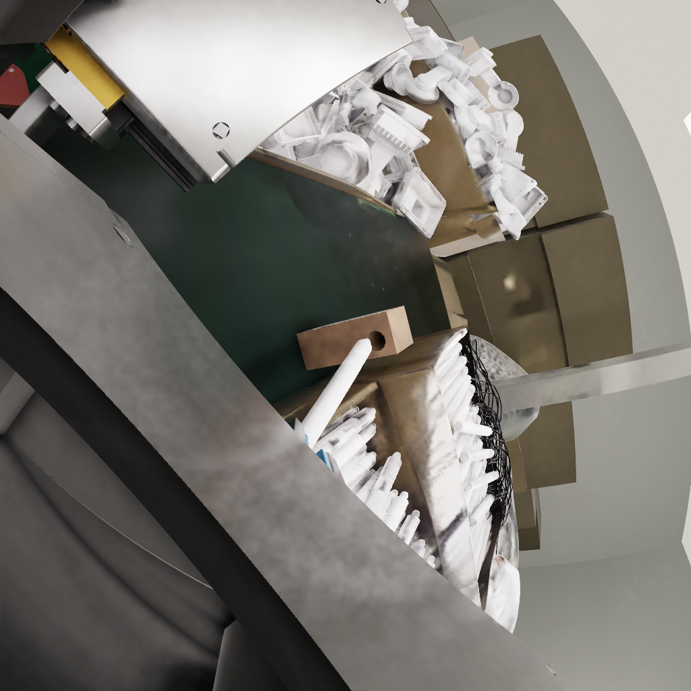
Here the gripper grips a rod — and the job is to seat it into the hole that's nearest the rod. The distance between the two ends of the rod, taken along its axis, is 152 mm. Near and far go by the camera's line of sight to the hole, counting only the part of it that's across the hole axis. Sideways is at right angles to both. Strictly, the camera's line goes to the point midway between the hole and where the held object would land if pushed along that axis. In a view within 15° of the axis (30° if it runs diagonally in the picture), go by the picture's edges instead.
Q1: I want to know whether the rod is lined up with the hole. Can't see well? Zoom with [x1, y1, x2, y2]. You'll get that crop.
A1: [320, 290, 420, 390]
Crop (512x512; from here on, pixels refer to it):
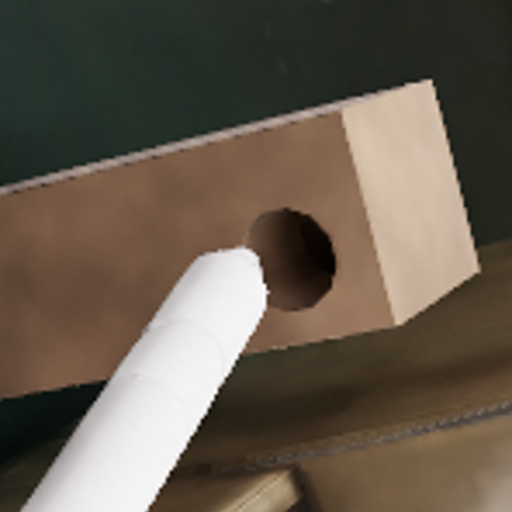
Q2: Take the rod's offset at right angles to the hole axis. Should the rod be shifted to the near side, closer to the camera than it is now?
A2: No
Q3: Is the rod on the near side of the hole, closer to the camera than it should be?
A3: Yes
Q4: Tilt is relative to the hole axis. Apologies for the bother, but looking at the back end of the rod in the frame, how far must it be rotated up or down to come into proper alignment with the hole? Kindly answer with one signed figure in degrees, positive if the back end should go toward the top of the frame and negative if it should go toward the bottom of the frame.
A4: +15°
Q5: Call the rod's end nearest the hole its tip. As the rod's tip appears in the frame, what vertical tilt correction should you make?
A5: Tip tilted down
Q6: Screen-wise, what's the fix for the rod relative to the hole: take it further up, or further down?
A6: Take it further down on the screen.
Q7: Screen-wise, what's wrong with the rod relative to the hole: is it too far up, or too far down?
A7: It's too far up on the screen.
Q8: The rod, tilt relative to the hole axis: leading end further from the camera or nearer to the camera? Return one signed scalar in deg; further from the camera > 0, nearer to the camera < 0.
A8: 1
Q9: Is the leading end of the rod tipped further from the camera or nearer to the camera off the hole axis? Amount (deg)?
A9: further, 1 degree
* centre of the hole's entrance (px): (287, 260)
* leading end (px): (241, 265)
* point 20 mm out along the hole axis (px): (231, 288)
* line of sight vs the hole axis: 26 degrees
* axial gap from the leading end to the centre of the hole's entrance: 24 mm
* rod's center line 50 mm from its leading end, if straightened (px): (58, 353)
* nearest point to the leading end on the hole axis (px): (218, 295)
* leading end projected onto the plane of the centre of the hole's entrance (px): (309, 232)
